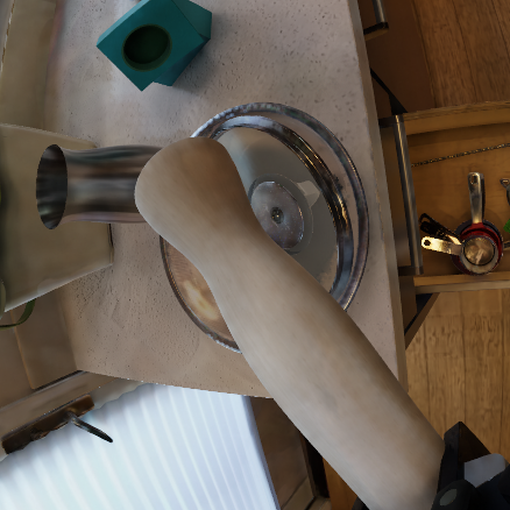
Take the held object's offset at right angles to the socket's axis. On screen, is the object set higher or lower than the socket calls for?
higher
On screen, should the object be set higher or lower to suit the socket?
lower
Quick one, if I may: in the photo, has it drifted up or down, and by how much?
Up, 2.7 mm
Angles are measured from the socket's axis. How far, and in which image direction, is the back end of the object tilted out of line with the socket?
11° to the right
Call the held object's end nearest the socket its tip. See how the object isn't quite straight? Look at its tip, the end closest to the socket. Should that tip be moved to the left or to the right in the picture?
Right
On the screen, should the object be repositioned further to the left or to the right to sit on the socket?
It should be repositioned further to the left.
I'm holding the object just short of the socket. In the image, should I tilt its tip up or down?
Down
